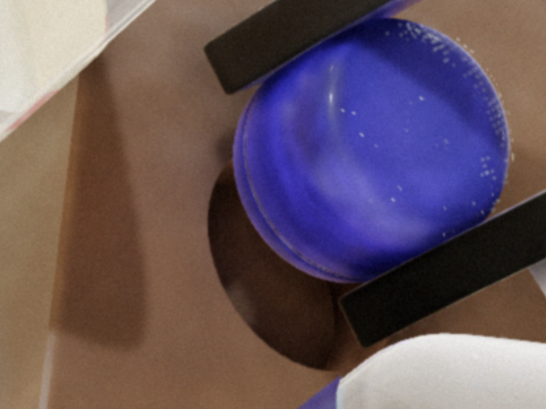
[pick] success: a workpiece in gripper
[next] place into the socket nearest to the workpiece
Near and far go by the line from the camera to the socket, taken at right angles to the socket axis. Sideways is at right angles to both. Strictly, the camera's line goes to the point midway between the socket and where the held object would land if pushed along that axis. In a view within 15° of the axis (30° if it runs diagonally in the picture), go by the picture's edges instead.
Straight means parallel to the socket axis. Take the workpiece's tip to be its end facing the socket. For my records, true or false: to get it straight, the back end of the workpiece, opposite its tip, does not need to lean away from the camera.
False
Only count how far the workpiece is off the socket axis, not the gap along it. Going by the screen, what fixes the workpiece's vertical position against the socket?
Bring it lower
